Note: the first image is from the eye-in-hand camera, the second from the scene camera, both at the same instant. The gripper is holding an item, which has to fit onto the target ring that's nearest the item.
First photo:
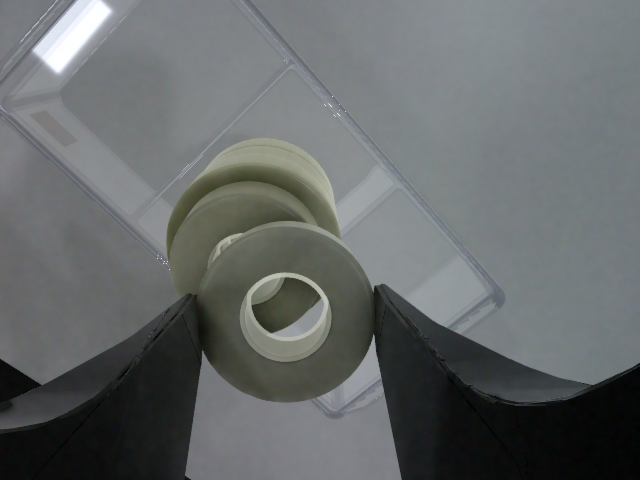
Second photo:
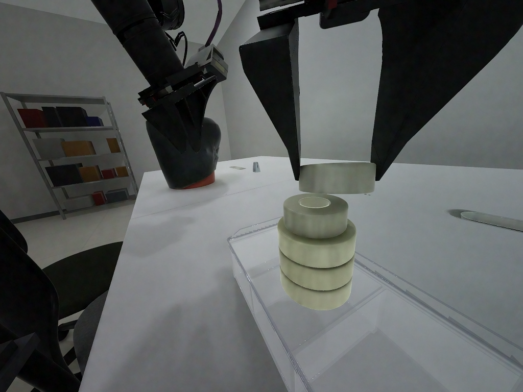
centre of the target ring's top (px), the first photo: [246, 270]
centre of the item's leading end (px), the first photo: [287, 301]
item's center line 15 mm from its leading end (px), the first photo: [286, 314]
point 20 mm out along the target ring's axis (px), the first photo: [239, 298]
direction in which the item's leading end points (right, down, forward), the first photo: [-0.03, -0.13, 0.99]
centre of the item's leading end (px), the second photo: [333, 191]
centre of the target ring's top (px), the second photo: [314, 201]
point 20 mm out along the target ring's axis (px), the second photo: [314, 176]
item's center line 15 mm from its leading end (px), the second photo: [334, 169]
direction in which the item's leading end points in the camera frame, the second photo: [0.01, 0.99, 0.11]
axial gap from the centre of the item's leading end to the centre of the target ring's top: 10.5 mm
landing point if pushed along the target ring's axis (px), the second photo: [332, 205]
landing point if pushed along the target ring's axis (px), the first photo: [288, 286]
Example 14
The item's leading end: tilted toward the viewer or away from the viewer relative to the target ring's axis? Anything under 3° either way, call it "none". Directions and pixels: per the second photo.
toward
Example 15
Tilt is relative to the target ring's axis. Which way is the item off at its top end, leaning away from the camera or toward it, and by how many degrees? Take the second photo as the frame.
Away from the camera, 12°
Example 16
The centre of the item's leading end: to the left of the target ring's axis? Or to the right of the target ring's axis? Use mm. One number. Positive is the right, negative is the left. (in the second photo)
13.1
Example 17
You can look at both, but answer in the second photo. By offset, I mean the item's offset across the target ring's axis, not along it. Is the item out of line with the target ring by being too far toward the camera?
Yes
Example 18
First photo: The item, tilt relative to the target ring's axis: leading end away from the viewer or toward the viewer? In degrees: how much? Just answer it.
away, 12°
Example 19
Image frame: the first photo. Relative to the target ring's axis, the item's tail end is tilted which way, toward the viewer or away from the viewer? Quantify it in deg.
toward, 12°
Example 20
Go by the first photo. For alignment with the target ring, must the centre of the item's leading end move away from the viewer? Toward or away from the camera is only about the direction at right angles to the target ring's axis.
no
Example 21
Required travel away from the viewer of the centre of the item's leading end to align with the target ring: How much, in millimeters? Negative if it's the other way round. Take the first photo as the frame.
-3.3
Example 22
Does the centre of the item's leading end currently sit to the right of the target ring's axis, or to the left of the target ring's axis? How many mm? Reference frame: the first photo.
right, 13.6 mm
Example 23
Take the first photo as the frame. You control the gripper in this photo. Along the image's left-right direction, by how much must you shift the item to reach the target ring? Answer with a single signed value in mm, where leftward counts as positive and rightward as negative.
+13.6 mm
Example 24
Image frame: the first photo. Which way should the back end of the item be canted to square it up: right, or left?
It should be canted right.
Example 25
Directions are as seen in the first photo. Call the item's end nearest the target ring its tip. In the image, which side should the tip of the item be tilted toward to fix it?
Left
